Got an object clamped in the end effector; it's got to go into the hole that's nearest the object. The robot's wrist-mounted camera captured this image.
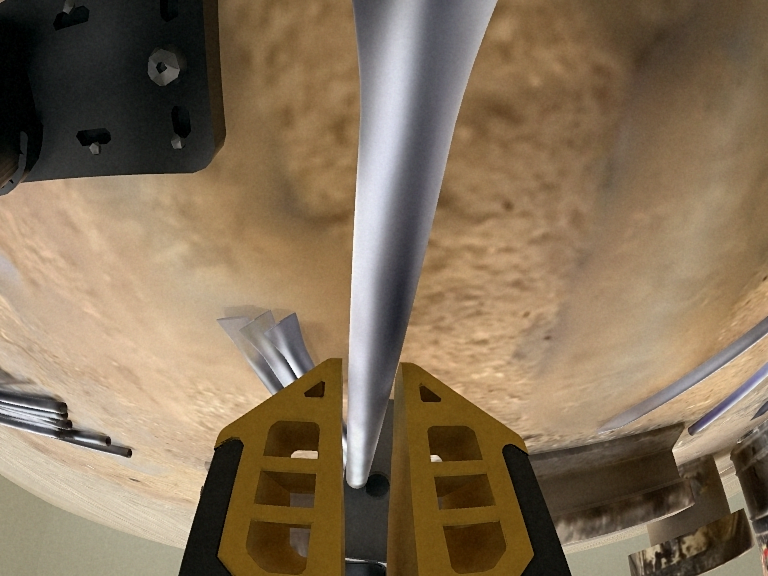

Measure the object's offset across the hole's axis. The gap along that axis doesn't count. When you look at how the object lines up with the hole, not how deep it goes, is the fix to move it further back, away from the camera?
No

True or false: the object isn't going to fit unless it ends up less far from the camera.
True

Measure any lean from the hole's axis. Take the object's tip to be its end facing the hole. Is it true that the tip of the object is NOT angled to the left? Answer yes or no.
no

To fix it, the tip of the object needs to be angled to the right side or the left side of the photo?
It needs to be angled to the right side.

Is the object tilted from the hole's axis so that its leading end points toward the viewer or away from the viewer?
away

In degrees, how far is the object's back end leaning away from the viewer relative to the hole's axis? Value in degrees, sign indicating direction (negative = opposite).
-7
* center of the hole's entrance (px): [376, 485]
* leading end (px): [356, 478]
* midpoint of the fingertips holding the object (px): [369, 370]
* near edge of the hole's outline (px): [380, 497]
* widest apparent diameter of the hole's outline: 26 px
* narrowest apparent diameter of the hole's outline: 23 px
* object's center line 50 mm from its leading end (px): [360, 455]
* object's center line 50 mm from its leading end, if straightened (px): [344, 444]
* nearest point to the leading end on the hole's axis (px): [376, 485]
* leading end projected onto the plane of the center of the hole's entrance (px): [356, 479]
